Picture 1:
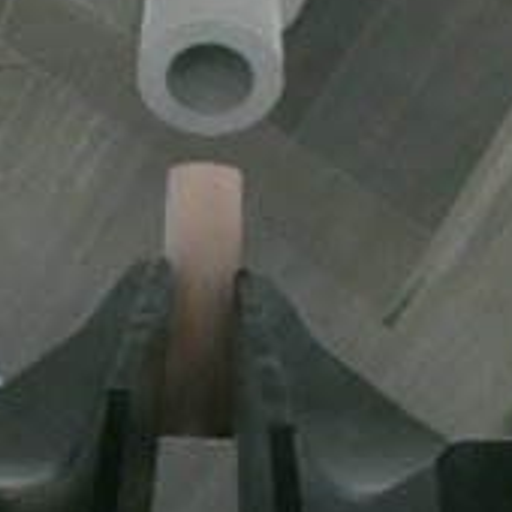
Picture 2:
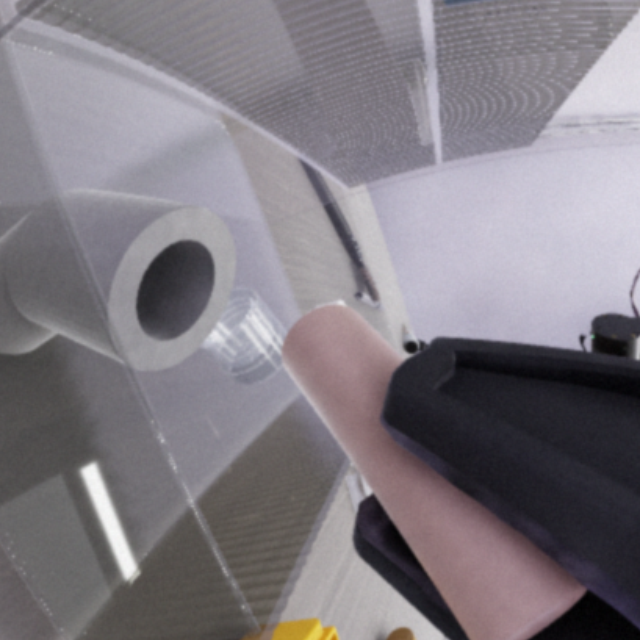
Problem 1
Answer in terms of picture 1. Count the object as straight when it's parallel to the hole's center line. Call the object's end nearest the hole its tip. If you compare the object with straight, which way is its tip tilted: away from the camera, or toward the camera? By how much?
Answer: Toward the camera, 30 degrees
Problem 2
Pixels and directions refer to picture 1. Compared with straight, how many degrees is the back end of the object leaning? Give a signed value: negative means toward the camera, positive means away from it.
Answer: +30°
